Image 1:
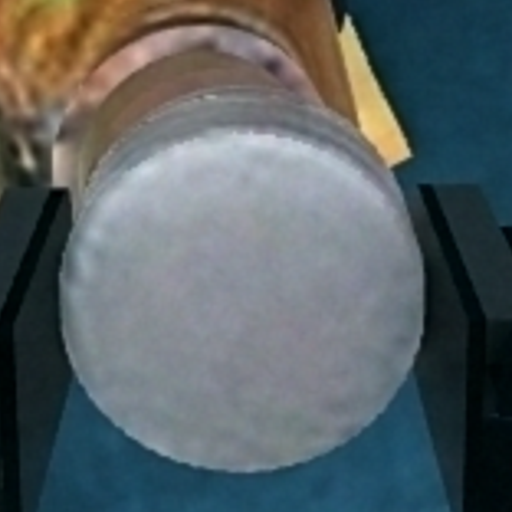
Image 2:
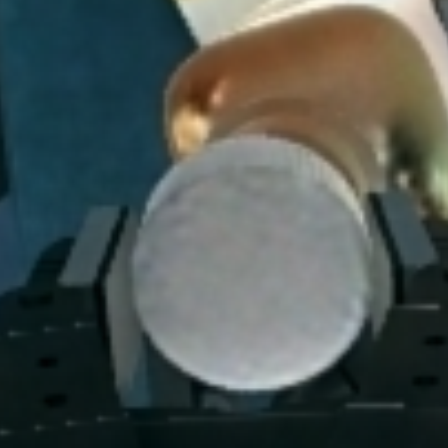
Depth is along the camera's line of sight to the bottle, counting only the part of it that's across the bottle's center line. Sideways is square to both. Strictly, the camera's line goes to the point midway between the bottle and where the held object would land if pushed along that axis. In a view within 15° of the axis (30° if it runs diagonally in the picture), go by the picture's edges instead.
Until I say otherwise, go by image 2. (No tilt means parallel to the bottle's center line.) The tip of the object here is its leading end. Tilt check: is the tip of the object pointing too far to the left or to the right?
left
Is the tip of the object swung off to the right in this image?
No.
